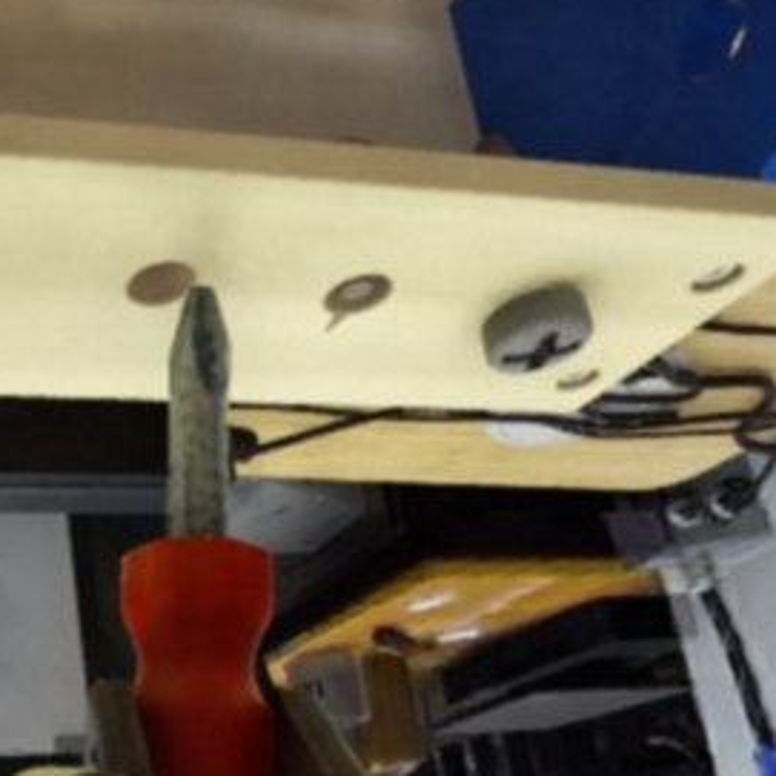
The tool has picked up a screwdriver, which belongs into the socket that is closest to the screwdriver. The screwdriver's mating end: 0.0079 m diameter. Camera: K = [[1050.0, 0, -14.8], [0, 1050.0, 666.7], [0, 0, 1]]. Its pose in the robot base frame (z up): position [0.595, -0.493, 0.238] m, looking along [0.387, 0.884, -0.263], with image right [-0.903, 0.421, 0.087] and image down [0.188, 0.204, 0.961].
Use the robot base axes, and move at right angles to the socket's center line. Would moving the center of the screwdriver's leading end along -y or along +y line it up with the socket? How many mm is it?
0 mm
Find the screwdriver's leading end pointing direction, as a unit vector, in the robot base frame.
[-0.14, 0.05, -0.99]
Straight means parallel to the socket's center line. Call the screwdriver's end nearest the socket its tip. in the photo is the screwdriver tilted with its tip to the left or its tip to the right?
right
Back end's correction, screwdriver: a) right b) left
a
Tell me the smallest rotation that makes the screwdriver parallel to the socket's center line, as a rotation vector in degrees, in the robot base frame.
[-3, -8, 0]
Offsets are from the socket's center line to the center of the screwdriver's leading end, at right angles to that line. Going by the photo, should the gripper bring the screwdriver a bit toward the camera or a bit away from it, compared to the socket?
A bit away from the camera, 2 mm.
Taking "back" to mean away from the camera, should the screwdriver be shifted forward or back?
back
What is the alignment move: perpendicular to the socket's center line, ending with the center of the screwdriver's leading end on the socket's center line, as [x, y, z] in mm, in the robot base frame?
[6.9, 0.4, 0.0]
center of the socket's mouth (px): (161, 284)
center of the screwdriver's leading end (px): (200, 290)
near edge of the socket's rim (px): (157, 265)
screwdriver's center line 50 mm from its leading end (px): (196, 551)
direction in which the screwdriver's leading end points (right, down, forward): [0.07, -0.97, 0.25]
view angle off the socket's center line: 56°
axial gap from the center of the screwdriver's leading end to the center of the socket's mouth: 4 mm
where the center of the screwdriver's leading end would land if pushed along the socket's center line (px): (197, 271)
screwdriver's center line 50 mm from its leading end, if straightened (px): (243, 549)
